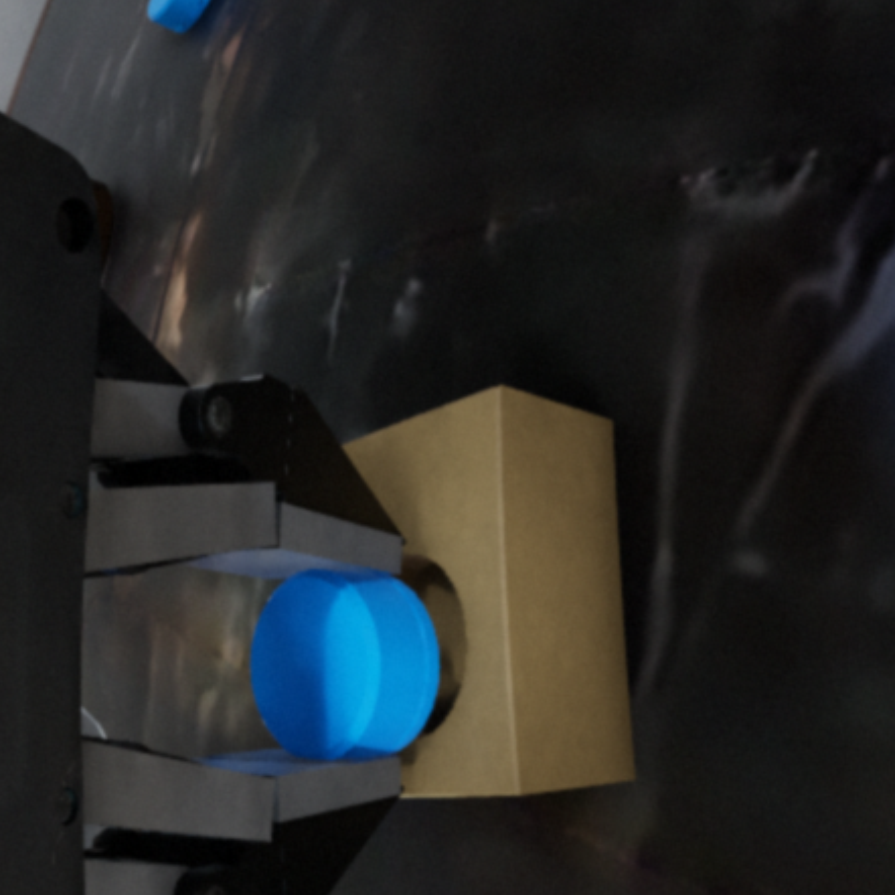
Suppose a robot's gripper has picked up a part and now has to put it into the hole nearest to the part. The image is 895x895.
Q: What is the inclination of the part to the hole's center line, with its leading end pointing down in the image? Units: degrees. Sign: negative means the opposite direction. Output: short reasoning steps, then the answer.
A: Leading end at (372, 665)
10 mm back along its center line: (330, 665)
If it were straight, that would be at (323, 664)
The difference has a component of 1.0 px down in the image
At about 6.42 px/mm, that's 1.0 / 6.42 = 0.2 mm
Its tail end leans asin(0.2 / 10) = 1° that way, so its leading end points up in the image
So: -1
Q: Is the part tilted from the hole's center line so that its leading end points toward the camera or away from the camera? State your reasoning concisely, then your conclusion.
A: Leading end at (372, 665)
10 mm back along its center line: (330, 665)
If it were straight, that would be at (323, 664)
The difference has a component of 5.6 px toward the camera
At about 3.62 px/mm, that's 5.6 / 3.62 = 1.5 mm
Its tail end leans asin(1.5 / 10) = 9° that way, so its leading end points away from the camera
So: away
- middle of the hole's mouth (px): (404, 647)
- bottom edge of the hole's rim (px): (402, 741)
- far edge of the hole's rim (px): (348, 646)
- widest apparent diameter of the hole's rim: 187 px
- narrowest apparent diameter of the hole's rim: 118 px
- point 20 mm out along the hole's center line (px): (308, 644)
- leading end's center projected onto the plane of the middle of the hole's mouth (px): (403, 665)
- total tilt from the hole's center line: 9°
